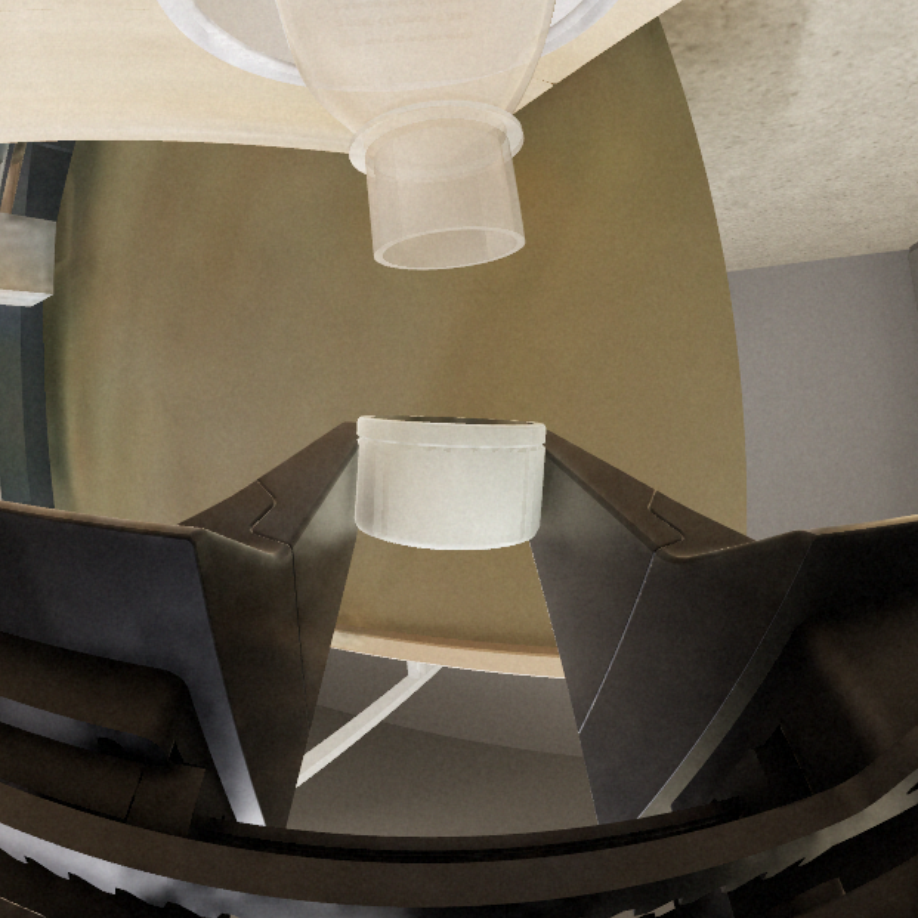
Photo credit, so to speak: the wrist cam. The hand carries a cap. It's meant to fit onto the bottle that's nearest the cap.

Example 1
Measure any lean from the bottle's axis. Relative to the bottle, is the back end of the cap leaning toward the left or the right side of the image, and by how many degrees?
Toward the left side, 7.3 degrees

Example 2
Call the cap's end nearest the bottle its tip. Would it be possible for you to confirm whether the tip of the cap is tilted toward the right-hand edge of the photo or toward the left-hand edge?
It is tilted toward the right-hand edge.

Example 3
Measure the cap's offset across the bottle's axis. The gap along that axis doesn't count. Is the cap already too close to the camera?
No

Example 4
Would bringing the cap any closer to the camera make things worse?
No

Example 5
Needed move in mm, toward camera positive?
8.0 mm

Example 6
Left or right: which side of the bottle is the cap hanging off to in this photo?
left
